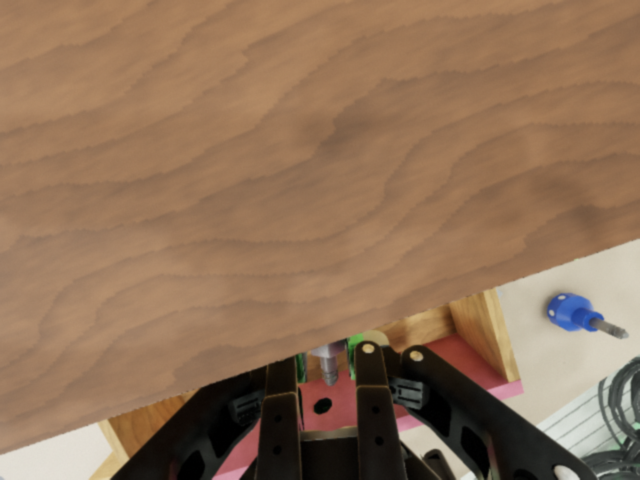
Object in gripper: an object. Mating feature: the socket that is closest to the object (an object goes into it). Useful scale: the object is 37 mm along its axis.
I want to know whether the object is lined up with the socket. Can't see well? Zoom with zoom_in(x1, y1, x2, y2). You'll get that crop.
zoom_in(280, 330, 390, 440)
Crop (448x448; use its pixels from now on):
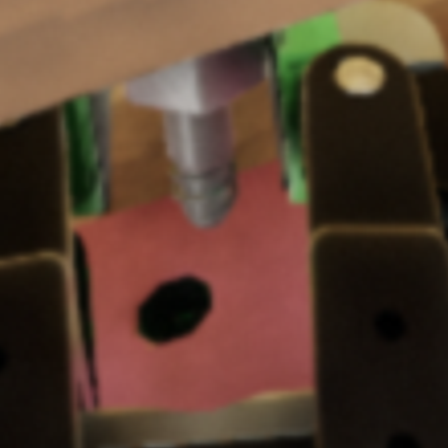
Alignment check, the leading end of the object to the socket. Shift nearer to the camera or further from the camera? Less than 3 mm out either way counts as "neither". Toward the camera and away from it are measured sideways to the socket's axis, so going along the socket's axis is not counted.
neither
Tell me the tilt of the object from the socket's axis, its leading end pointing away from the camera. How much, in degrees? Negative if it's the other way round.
4
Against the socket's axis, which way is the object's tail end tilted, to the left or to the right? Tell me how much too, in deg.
14° right
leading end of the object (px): [208, 217]
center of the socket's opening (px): [172, 304]
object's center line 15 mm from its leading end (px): [198, 123]
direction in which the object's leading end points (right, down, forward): [0.11, 0.98, 0.16]
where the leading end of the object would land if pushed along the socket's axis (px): [229, 268]
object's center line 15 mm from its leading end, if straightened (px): [173, 129]
